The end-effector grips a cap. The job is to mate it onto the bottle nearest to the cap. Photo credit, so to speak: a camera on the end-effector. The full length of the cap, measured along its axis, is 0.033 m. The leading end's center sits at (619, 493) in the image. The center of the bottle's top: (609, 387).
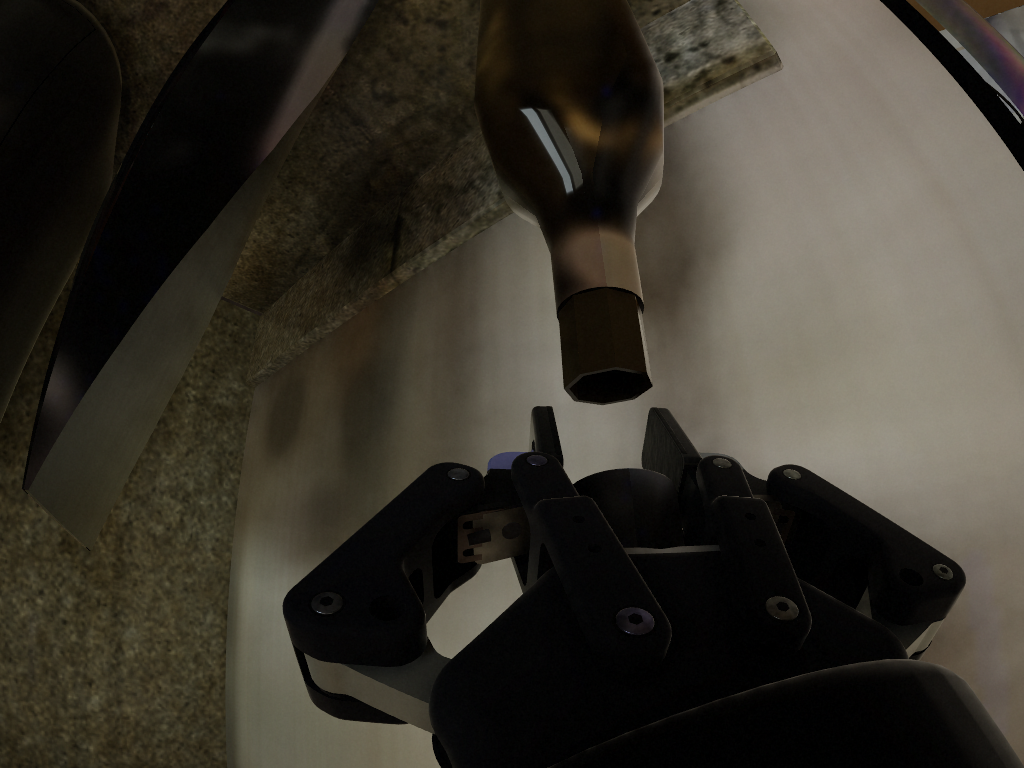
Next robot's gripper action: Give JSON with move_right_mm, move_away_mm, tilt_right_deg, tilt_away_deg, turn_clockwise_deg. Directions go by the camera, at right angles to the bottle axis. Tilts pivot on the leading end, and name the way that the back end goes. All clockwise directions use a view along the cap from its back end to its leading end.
{"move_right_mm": -0.1, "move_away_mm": -3.7, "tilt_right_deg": -1, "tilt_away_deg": 14, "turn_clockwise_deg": 0}

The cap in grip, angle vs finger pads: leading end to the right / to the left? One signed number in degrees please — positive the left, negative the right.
0

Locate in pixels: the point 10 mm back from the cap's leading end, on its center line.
(622, 527)

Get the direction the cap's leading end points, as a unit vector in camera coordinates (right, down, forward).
[0.02, -0.78, 0.63]

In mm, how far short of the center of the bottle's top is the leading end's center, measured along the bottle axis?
29.9 mm

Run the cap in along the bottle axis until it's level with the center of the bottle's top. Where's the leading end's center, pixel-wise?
(610, 392)
